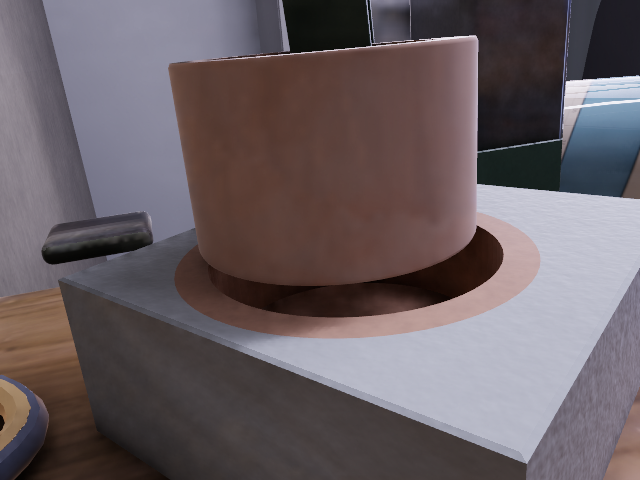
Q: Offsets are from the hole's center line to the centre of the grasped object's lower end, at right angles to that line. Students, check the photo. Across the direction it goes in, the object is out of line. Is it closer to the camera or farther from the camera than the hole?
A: Farther
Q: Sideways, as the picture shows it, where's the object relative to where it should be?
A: Too far left
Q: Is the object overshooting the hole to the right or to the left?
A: left
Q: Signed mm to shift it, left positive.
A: -4 mm
